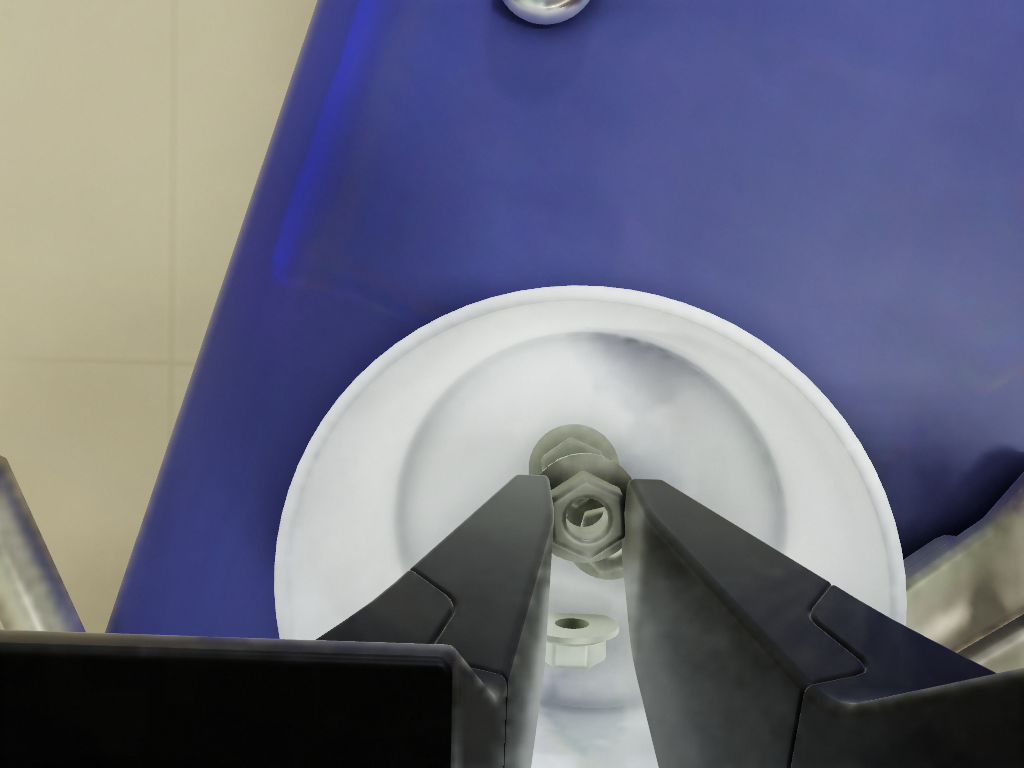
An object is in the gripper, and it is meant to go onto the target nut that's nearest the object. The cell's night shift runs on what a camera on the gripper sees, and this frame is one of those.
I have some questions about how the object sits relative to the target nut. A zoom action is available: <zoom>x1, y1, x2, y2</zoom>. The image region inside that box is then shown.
<zoom>450, 390, 650, 590</zoom>
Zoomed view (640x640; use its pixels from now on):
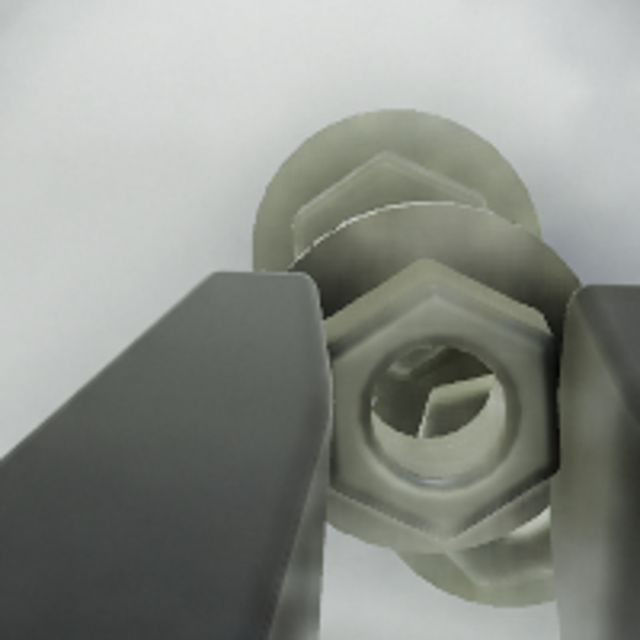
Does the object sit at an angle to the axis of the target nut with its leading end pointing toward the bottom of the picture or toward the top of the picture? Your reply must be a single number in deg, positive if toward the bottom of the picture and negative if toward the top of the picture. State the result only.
-6
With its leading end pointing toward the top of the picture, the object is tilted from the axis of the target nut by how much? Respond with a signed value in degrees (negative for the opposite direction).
+6
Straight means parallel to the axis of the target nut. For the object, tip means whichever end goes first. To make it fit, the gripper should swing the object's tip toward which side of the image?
Right
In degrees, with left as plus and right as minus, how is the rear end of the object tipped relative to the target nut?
-6°
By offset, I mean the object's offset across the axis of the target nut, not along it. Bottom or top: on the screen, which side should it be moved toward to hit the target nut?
top
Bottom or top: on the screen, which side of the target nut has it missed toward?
bottom
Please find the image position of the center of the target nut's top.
[394, 267]
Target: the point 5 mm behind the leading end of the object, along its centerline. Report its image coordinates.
[438, 412]
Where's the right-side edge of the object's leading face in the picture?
[606, 372]
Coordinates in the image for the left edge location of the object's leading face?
[248, 376]
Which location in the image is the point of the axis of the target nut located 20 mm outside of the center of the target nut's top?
[378, 339]
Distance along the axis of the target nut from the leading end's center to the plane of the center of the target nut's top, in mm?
Unclear when looking along the axis: roughly 10 to 24 mm. A look from the side would help.
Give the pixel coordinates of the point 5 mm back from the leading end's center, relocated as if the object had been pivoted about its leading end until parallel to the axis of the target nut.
[424, 397]
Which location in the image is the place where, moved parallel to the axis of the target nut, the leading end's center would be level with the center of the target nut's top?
[436, 293]
